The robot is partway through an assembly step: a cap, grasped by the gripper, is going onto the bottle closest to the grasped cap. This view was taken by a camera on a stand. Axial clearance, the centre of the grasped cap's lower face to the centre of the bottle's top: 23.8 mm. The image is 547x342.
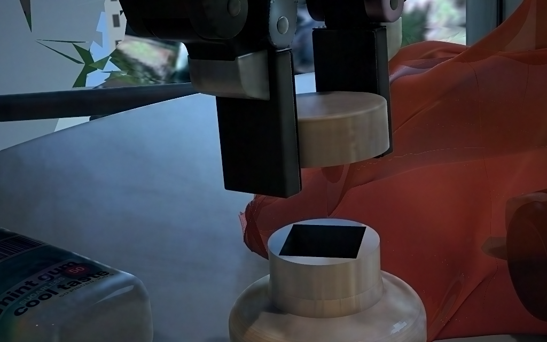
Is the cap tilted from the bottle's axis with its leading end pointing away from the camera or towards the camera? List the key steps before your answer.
Leading end at (317, 150)
10 mm back along its center line: (314, 114)
If it were straight, that would be at (315, 115)
The difference has a component of 1.2 px away from the camera
At about 1.11 px/mm, that's 1.2 / 1.11 = 1.1 mm
Its top leans asin(1.1 / 10) = 6° that way, so its leading end points towards the camera
Answer: towards
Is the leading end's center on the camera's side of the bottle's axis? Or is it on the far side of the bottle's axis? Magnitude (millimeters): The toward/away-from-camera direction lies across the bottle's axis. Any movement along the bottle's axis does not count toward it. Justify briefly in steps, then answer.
Leading end at (317, 150), bottle at (323, 240)
Gap along the axis ≈ 23.8 mm
Pushed straight on, it lands at (321, 230)
Its miss has a component of 10.8 px away from the camera
Scale that way ≈ 1.47 px/mm
Offset = 10.8 / 1.47 = 7.3 mm
Answer: far side, 7.3 mm
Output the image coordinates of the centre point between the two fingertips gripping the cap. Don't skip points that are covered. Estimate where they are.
(312, 175)
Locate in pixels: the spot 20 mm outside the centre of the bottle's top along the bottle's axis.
(320, 172)
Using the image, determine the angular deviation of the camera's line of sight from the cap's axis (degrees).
77°
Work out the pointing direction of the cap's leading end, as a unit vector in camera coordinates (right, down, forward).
[0.09, 0.97, 0.24]
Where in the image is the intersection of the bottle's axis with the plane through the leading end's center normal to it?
(319, 159)
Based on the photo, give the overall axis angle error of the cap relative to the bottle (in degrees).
7°
